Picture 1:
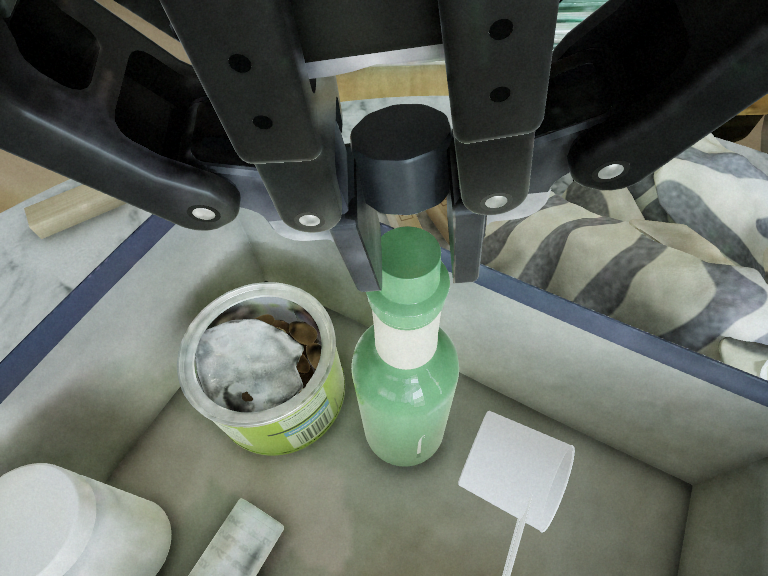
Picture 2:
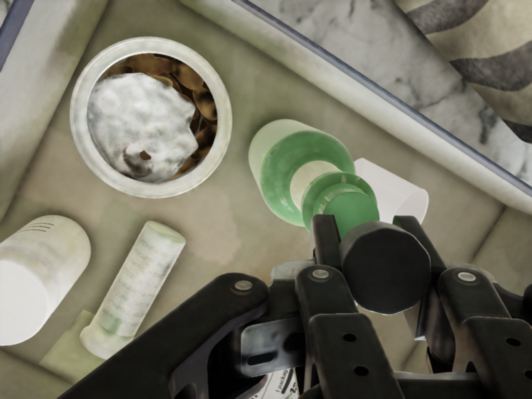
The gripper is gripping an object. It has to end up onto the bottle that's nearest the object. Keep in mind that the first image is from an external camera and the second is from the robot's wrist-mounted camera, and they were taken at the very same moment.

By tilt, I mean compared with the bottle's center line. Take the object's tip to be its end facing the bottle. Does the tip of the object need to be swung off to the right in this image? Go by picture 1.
No.

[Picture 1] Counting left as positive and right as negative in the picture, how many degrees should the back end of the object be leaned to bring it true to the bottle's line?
-7°

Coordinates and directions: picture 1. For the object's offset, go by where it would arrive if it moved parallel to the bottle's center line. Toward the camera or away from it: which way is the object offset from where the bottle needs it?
Toward

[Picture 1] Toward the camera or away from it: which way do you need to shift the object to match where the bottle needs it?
Away

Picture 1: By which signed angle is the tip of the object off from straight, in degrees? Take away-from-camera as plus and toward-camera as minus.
-6°

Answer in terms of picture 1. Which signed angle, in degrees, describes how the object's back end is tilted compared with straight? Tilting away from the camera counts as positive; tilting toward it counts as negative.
+6°

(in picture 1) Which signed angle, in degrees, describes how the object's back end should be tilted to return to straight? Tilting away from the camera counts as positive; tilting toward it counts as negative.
-6°
